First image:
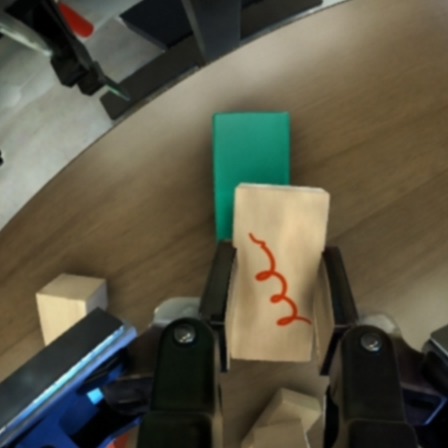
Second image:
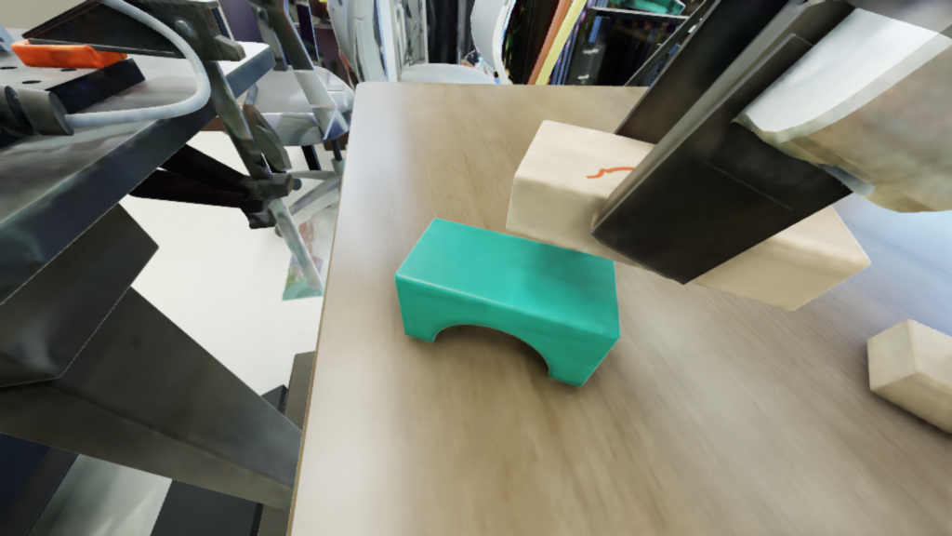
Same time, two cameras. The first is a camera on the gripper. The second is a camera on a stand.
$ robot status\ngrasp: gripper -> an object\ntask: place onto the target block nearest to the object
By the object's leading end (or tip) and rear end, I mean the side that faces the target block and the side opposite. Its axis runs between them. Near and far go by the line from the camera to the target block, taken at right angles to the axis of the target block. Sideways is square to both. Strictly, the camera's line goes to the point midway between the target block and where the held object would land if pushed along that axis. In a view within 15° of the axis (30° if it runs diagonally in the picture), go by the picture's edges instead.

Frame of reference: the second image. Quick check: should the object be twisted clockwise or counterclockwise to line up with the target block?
counterclockwise

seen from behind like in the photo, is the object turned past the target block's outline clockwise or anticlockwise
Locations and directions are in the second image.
clockwise

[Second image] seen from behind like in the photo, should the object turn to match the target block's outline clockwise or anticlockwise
anticlockwise

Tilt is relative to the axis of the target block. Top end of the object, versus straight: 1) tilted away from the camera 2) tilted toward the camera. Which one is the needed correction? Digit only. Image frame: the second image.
1

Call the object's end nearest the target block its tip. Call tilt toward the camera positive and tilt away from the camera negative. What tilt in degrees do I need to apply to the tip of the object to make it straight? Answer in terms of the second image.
+5°

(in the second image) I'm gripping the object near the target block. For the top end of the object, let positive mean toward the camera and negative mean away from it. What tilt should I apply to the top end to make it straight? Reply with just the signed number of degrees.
-5

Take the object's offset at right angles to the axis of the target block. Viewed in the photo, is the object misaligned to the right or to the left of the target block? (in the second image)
Right
